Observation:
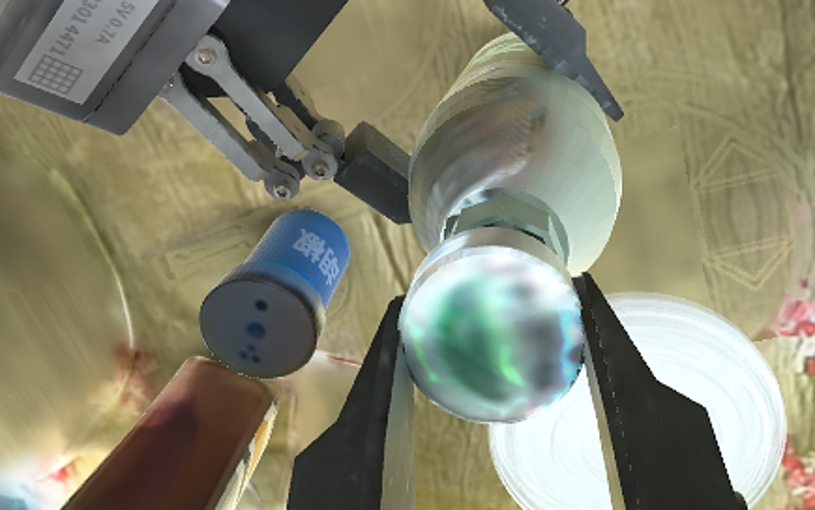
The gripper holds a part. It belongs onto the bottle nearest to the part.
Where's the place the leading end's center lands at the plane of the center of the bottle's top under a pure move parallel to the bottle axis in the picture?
(497, 270)
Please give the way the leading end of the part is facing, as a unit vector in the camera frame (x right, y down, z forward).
[0.05, -0.26, 0.96]
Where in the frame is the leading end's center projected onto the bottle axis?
(496, 311)
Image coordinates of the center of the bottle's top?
(500, 272)
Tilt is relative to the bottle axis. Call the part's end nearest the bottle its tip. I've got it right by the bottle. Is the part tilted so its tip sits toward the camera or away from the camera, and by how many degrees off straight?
Tip away from the camera, 8°
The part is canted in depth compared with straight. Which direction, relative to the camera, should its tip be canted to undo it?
Toward the camera
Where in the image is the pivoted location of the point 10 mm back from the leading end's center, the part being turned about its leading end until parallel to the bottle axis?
(489, 338)
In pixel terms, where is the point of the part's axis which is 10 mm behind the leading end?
(493, 330)
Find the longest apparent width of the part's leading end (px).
171 px
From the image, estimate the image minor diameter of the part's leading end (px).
160 px
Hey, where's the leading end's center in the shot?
(493, 309)
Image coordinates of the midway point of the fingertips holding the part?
(490, 294)
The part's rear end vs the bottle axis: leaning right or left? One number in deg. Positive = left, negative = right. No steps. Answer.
-2
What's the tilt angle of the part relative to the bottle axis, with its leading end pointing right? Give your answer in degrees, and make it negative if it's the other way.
-2
